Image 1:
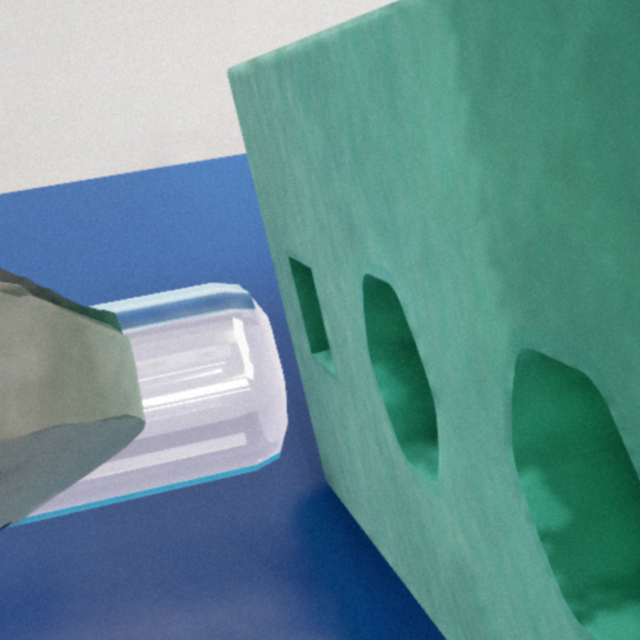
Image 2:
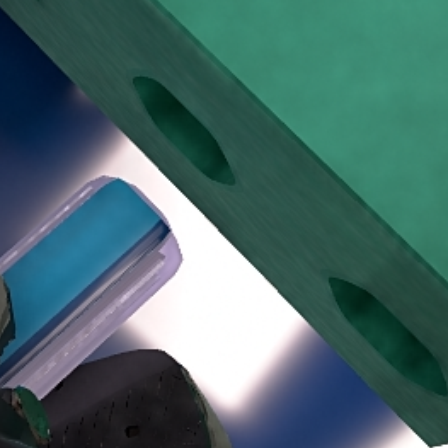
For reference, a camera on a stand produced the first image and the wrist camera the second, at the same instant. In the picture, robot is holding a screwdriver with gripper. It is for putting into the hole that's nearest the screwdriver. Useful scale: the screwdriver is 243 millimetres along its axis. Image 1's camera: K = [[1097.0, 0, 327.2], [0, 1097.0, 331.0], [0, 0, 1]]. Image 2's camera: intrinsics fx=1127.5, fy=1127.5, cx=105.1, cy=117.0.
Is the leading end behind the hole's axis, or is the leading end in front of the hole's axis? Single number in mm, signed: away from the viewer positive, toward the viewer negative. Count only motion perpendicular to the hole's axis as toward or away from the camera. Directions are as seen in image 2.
-10
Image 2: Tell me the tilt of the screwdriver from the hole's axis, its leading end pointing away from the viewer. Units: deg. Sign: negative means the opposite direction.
4.3
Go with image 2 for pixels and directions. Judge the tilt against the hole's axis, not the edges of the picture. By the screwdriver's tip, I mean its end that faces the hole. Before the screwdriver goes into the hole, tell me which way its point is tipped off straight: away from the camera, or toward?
Away
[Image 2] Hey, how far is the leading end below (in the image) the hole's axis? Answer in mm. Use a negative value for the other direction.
7
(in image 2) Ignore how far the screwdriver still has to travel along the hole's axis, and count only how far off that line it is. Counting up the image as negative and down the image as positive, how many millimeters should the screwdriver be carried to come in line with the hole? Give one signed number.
-7 mm
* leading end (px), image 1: (274, 366)
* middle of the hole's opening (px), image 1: (398, 376)
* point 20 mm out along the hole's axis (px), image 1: (253, 419)
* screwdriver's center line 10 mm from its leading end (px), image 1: (191, 384)
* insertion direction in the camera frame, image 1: [0.95, -0.27, 0.18]
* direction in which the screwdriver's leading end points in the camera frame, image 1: [0.96, -0.20, 0.21]
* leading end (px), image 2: (150, 211)
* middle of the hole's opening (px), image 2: (183, 131)
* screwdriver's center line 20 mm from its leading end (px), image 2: (67, 284)
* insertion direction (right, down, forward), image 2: [0.74, -0.64, 0.19]
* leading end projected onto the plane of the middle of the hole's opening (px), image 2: (217, 150)
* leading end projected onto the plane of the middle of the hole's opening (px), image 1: (406, 329)
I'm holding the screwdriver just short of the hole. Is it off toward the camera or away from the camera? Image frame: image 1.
It's off toward the camera.
